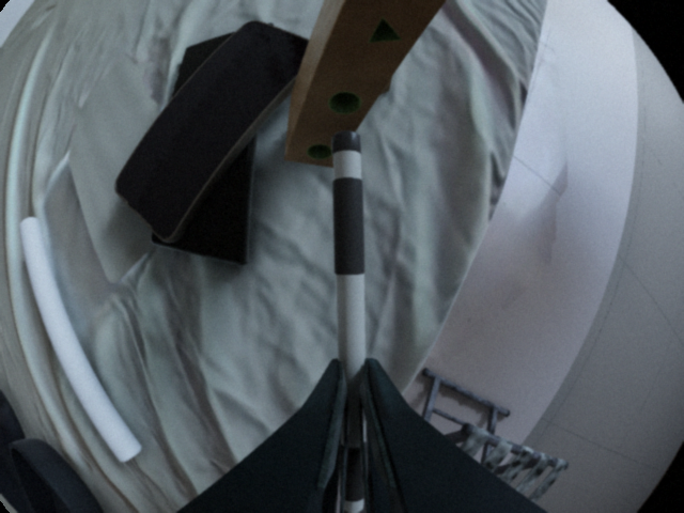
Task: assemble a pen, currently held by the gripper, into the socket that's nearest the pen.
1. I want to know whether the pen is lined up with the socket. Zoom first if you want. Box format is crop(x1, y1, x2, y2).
crop(270, 60, 440, 230)
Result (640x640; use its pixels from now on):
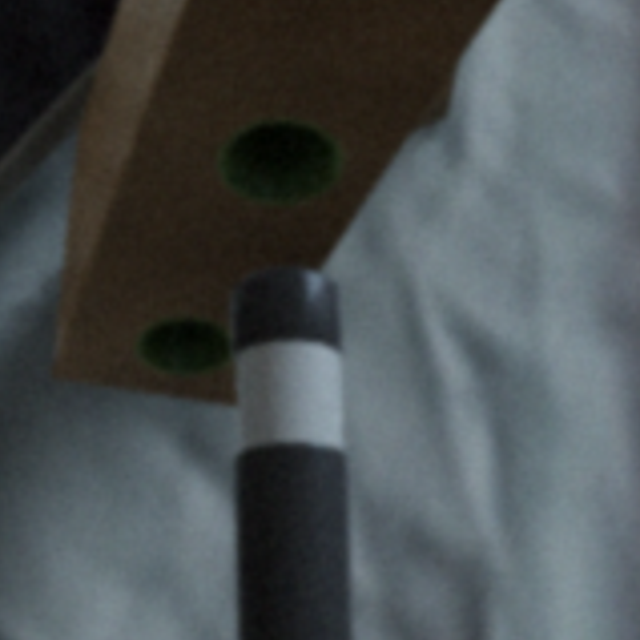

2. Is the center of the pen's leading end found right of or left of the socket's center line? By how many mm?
0 mm

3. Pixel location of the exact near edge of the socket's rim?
(279, 121)

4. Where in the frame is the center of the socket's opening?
(280, 163)

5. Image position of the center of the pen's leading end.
(285, 284)

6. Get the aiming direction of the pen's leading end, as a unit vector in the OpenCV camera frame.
[-0.02, -1.00, -0.01]

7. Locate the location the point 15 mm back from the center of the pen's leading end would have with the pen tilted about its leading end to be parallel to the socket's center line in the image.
(290, 420)

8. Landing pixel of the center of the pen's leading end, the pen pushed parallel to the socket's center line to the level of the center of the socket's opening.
(281, 167)

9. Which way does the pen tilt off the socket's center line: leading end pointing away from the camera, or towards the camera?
Towards

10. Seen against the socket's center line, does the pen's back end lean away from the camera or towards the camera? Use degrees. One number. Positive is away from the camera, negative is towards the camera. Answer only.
16

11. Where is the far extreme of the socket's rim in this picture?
(281, 202)

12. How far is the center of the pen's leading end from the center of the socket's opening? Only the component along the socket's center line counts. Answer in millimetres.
16 mm

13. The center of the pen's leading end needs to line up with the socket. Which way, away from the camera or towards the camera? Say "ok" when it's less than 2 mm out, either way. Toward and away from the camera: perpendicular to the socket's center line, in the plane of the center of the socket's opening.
ok
